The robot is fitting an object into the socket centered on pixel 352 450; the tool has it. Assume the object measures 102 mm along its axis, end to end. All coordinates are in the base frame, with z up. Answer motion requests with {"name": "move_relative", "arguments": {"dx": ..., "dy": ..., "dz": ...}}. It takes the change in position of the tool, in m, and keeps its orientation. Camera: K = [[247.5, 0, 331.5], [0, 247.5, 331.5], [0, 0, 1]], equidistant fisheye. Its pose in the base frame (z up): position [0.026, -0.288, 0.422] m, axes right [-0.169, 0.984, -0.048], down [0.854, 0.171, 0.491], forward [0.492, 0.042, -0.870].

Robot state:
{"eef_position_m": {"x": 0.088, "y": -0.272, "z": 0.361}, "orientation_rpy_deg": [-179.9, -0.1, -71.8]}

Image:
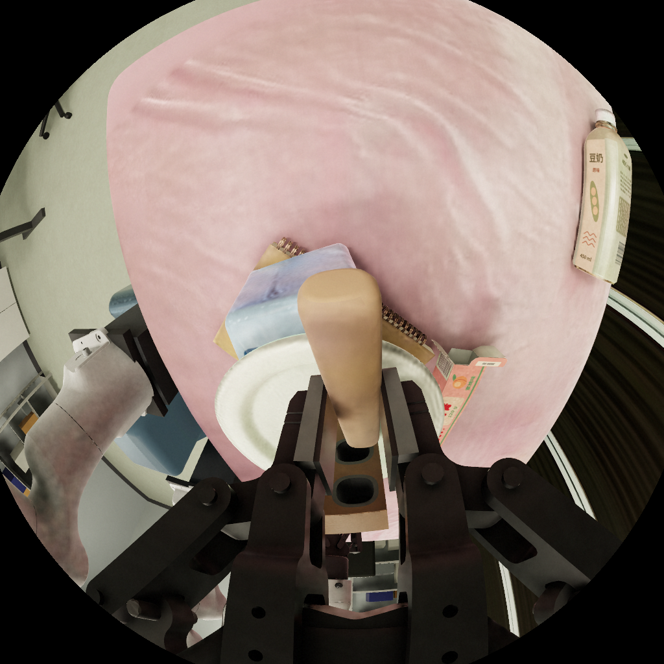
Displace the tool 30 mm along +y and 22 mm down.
{"name": "move_relative", "arguments": {"dx": 0.000, "dy": 0.030, "dz": -0.022}}
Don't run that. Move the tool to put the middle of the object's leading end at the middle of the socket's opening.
{"name": "move_relative", "arguments": {"dx": 0.027, "dy": 0.001, "dz": -0.009}}
